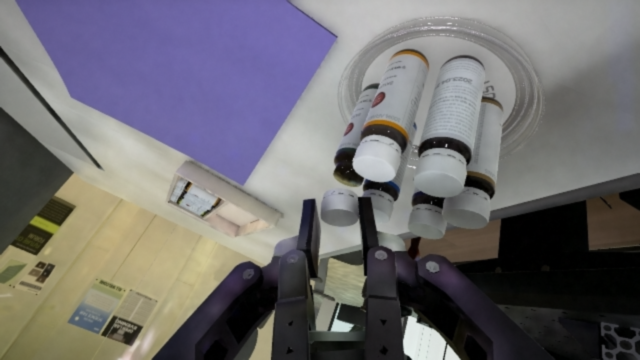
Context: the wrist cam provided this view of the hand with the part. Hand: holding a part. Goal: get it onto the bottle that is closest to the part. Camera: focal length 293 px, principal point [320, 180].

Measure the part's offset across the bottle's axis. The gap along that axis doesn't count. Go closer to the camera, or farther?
Closer.
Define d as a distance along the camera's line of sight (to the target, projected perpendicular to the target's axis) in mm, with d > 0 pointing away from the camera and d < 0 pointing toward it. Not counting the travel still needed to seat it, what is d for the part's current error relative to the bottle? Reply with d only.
3
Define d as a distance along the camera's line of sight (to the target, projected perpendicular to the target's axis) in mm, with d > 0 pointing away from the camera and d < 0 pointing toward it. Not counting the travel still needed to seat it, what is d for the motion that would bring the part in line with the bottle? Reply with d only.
-3
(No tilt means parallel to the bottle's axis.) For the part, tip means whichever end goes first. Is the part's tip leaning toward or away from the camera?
It's leaning away from the camera.
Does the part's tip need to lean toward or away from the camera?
It needs to lean toward the camera.
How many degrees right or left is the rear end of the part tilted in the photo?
14° right.
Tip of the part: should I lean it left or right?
Right.
